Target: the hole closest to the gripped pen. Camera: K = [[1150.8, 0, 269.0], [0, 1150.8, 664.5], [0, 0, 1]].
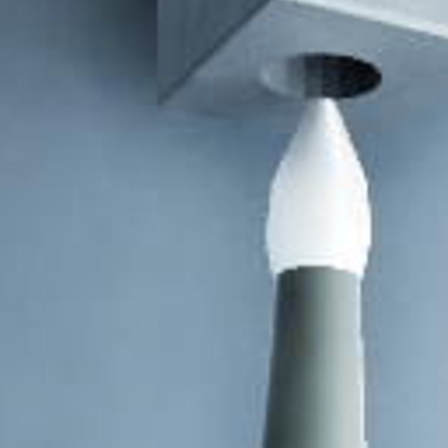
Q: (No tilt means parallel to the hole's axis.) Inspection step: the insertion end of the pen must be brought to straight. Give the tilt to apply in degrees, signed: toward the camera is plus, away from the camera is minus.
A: 3.7°
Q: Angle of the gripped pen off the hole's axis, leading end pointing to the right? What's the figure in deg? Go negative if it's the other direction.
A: -0.6
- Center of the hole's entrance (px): (321, 78)
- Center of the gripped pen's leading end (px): (321, 104)
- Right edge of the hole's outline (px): (382, 79)
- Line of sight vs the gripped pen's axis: 67.2 degrees
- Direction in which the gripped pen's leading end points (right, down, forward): [0.02, -1.00, -0.06]
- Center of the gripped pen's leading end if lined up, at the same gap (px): (320, 105)
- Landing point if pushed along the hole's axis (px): (322, 76)
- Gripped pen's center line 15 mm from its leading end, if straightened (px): (314, 306)
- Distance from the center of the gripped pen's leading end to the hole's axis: 0 mm
